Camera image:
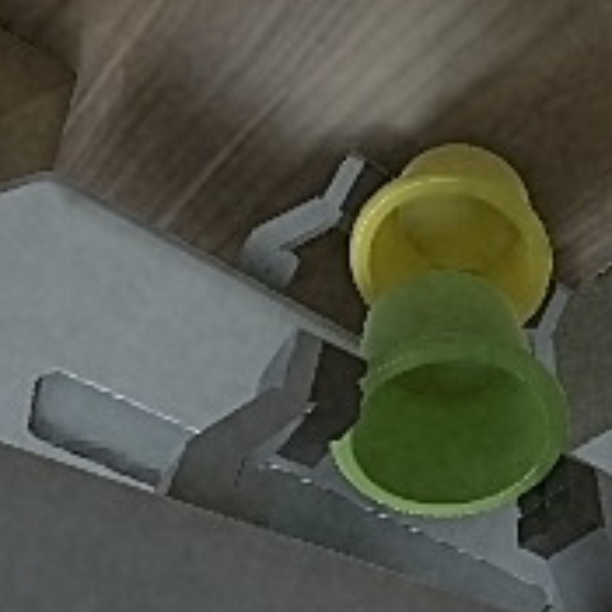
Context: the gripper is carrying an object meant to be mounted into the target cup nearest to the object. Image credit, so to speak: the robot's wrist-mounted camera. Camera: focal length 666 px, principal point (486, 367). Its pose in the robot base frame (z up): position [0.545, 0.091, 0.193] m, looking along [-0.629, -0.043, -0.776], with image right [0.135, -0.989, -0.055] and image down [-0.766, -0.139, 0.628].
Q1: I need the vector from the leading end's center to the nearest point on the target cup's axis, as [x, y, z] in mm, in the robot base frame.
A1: [7.1, 0.9, 0.0]
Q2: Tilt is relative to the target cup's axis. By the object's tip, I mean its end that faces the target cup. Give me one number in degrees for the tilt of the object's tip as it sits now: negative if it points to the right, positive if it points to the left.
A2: +8.7°
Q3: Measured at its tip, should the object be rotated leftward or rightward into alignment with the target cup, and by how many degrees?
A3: Rightward, 8.7°
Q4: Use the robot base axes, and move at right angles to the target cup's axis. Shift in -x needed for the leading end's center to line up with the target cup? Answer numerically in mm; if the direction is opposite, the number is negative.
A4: -7
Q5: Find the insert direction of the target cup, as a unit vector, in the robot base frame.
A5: [0.00, 0.00, -1.00]
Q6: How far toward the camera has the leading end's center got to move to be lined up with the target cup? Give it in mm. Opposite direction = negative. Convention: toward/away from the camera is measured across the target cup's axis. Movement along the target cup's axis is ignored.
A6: 7
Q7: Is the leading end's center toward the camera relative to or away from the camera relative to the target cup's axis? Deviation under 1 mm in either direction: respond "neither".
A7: Away
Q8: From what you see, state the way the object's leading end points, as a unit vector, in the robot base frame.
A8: [-0.04, 0.15, -0.99]
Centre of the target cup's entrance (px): (449, 269)
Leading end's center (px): (442, 337)
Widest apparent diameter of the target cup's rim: 165 px
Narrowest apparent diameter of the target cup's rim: 140 px
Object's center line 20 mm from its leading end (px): (447, 387)
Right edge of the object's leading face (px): (518, 344)
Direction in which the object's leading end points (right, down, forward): [-0.10, -0.61, 0.78]
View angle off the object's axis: 35.5°
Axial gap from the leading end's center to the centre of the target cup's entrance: 21 mm
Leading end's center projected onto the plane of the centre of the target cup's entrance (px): (450, 291)
